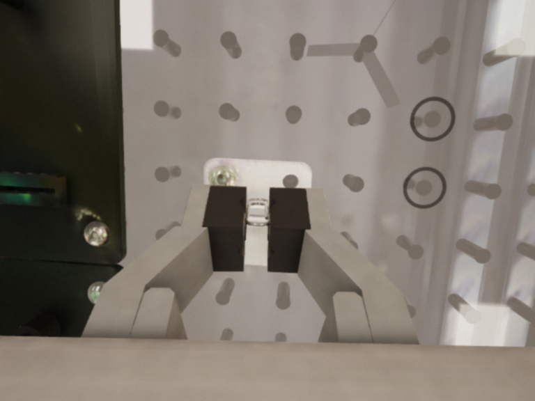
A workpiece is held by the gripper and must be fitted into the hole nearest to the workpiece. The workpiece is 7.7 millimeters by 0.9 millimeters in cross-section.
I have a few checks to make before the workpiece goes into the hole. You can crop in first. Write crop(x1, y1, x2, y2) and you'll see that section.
crop(190, 140, 290, 240)
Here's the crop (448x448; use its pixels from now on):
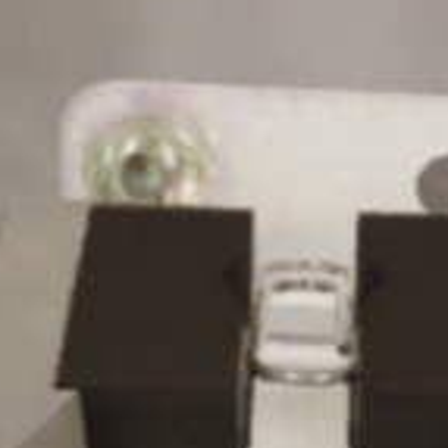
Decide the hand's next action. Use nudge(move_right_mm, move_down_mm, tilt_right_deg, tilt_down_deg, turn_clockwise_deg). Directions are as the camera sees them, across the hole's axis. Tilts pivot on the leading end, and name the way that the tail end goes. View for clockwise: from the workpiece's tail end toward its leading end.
nudge(-2.1, 7.2, -5, -1, 1)
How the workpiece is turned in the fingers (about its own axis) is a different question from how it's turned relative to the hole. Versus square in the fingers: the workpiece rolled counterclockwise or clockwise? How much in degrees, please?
1 degree counterclockwise
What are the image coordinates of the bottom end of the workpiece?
(305, 264)
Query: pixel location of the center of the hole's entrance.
(283, 347)
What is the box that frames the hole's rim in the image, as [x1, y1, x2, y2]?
[222, 329, 345, 364]
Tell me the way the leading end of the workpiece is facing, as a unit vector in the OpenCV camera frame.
[-0.02, -0.18, 0.98]
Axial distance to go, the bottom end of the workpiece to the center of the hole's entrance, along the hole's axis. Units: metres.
Unclear when looking along the axis: roughly 0.0000 to 0.0080 m. A side view would help.
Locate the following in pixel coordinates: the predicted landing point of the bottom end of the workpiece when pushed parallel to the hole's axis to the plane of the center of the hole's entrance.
(309, 258)
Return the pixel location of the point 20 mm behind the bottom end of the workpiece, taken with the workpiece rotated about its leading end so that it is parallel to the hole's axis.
(275, 314)
